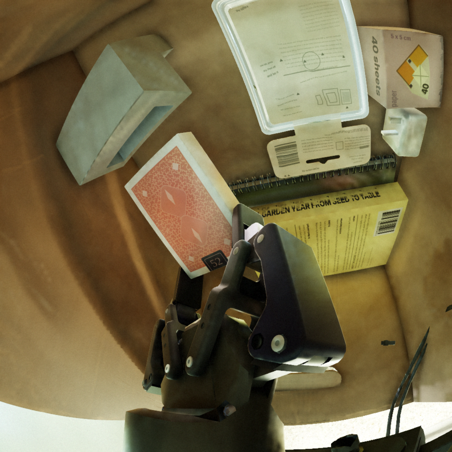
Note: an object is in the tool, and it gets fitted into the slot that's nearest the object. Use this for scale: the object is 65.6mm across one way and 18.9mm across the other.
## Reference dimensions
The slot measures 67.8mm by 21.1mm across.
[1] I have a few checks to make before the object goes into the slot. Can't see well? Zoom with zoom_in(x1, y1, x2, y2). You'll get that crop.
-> zoom_in(20, 60, 280, 320)
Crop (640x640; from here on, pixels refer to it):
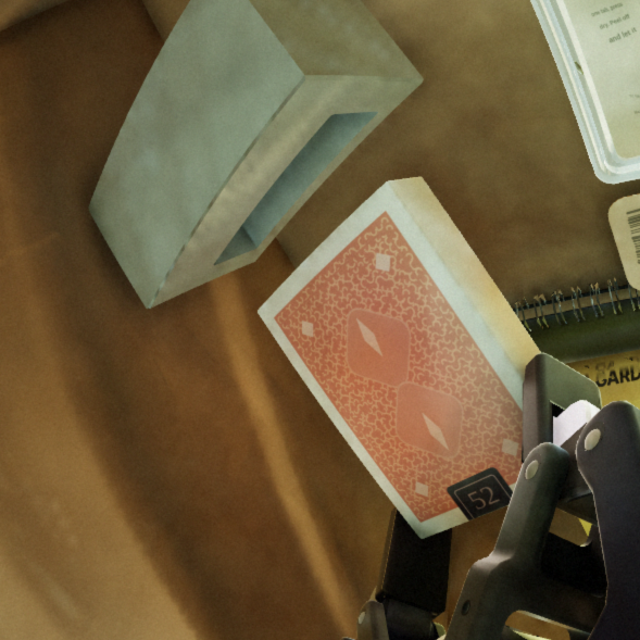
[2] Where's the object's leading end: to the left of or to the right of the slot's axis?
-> right
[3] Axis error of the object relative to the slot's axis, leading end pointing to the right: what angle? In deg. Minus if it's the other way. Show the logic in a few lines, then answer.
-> Leading end at (331, 245)
50 mm back along its center line: (424, 383)
If it were straight, that would be at (428, 380)
The difference has a component of 4.1 px to the left
At about 3.36 px/mm, that's 4.1 / 3.36 = 1.2 mm
Its back end leans asin(1.2 / 50) = 1° that way, so its leading end points to the right
So: 1
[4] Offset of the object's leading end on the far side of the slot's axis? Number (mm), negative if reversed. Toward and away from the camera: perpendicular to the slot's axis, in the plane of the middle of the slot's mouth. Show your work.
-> Leading end at (331, 245), slot at (286, 191)
Gap along the axis ≈ 20.1 mm
Pushed straight in, it lands at (295, 194)
Its miss has a component of 7.0 px further from the camera
Scale that way ≈ 1.04 px/mm
Offset = 7.0 / 1.04 = 6.7 mm
So: 6.7
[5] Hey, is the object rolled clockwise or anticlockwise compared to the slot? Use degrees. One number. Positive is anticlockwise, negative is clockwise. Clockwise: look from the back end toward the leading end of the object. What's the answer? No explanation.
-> -3
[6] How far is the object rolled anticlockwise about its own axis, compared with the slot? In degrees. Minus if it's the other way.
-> -3
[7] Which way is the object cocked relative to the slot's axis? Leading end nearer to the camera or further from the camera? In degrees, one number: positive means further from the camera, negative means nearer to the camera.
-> 1
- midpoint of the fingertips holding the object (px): (485, 437)
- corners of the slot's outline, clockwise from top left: (331, 114), (379, 111), (256, 248), (211, 266)
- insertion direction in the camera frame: [-0.57, -0.79, -0.21]
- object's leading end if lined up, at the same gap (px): (323, 245)
